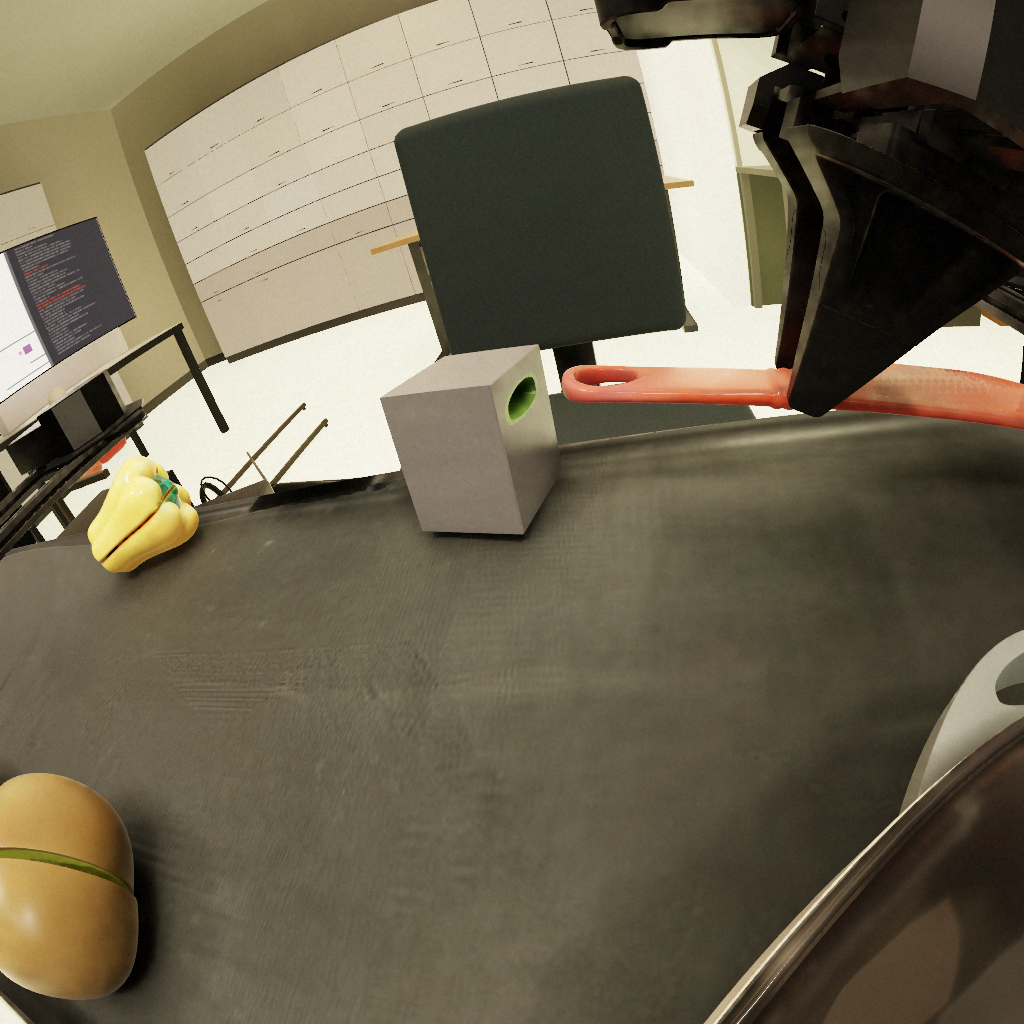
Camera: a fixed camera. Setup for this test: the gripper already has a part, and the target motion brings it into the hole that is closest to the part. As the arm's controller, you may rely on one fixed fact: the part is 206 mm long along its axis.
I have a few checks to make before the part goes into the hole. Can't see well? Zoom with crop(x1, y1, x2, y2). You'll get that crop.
crop(430, 130, 890, 590)
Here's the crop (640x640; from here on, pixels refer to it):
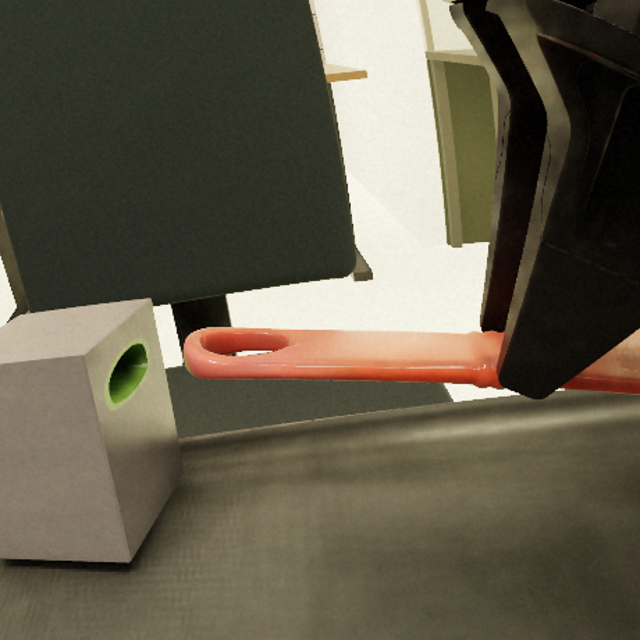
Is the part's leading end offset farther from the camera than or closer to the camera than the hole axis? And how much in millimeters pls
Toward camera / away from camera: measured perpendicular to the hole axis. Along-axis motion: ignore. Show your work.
Leading end at (184, 352), hole at (128, 371)
Gap along the axis ≈ 14.6 mm
Pushed straight in, it lands at (125, 357)
Its miss has a component of 2.5 px closer to the camera
Scale that way ≈ 1.62 px/mm
Offset = 2.5 / 1.62 = 1.5 mm
Final answer: 1.5 mm closer
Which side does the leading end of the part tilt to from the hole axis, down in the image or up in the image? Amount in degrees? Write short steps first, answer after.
Leading end at (184, 352)
50 mm back along its center line: (408, 351)
If it were straight, that would be at (408, 341)
The difference has a component of 10.5 px down in the image
At about 4.66 px/mm, that's 10.5 / 4.66 = 2.3 mm
Its back end leans asin(2.3 / 50) = 3° that way, so its leading end points up in the image
Final answer: 3° up
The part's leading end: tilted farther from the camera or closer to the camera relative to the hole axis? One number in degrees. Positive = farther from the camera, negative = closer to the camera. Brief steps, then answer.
If it were straight, the part would be seen about 72° from end-on
It's seen about 77° from end-on
Its back end leans 77 - 72 = 5° farther from the camera, so its leading end points closer to the camera
Final answer: -5
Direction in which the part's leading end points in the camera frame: [-0.95, -0.03, 0.31]
